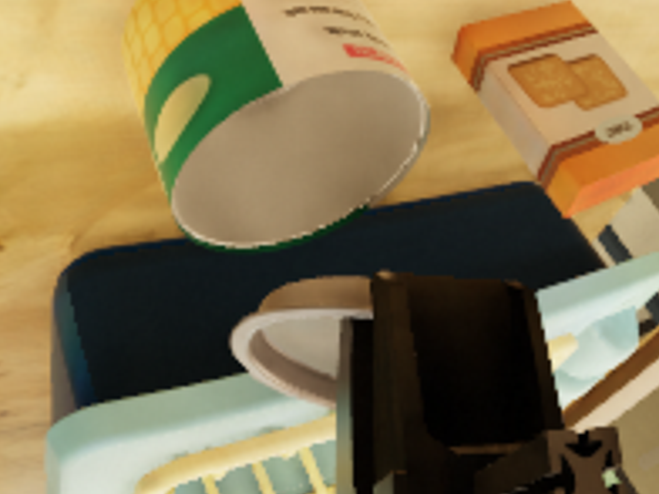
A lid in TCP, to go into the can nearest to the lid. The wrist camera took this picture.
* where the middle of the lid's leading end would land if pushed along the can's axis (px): [308, 177]
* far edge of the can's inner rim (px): [331, 222]

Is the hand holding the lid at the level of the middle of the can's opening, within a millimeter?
no

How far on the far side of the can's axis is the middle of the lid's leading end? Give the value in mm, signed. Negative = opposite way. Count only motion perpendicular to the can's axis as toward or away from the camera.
5.5
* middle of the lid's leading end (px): [392, 339]
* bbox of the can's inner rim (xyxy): [175, 67, 422, 244]
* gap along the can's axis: 45.6 mm
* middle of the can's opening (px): [303, 166]

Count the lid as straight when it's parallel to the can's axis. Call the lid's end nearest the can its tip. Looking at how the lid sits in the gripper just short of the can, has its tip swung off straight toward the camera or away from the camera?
Its tip has swung 9.6° away from the camera.

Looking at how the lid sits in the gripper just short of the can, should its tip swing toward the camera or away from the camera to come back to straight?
Its tip should swing 9.6° toward the camera.
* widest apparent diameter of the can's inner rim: 264 px
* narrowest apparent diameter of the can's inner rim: 146 px
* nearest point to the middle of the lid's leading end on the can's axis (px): [388, 332]
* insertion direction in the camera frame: [-0.44, -0.69, 0.57]
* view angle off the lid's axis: 67.3 deg
